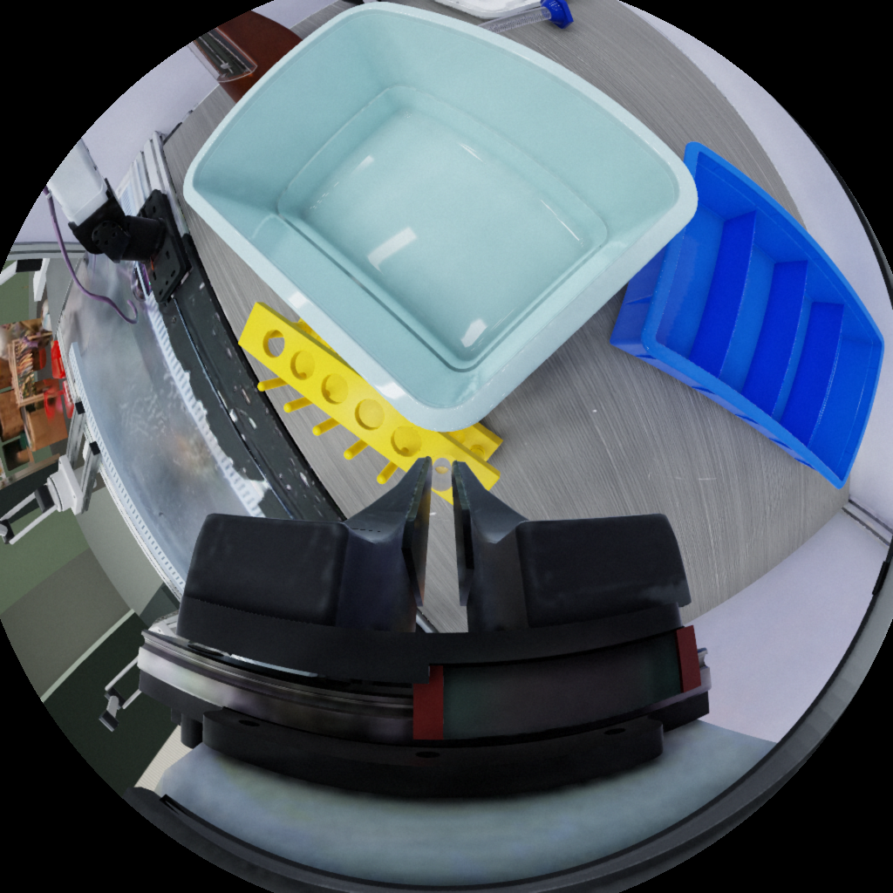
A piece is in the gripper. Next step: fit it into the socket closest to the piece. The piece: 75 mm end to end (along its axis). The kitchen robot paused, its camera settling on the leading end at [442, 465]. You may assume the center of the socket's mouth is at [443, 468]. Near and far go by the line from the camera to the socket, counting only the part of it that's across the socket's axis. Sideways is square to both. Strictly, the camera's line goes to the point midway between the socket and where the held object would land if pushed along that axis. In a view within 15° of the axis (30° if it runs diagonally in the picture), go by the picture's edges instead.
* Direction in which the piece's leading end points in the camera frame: [-0.01, -0.02, 1.00]
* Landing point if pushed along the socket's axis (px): [443, 462]
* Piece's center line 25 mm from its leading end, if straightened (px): [435, 480]
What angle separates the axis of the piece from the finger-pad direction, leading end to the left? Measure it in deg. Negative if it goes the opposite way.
0
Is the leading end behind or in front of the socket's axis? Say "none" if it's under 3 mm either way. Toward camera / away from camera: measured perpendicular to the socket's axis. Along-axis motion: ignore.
In front
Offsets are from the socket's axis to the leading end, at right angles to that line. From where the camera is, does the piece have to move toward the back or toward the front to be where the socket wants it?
back
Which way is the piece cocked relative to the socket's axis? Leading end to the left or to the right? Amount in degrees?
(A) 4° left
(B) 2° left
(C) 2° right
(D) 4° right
B
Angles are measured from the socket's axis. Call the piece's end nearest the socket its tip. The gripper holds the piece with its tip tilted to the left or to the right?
The tip is tilted to the left.
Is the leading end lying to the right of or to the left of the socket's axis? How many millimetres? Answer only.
1.8 mm left
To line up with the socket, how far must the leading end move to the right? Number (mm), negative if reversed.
1.8
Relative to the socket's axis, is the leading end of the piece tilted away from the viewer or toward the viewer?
Away
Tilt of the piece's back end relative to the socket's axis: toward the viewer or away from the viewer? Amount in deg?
19° toward
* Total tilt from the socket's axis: 19°
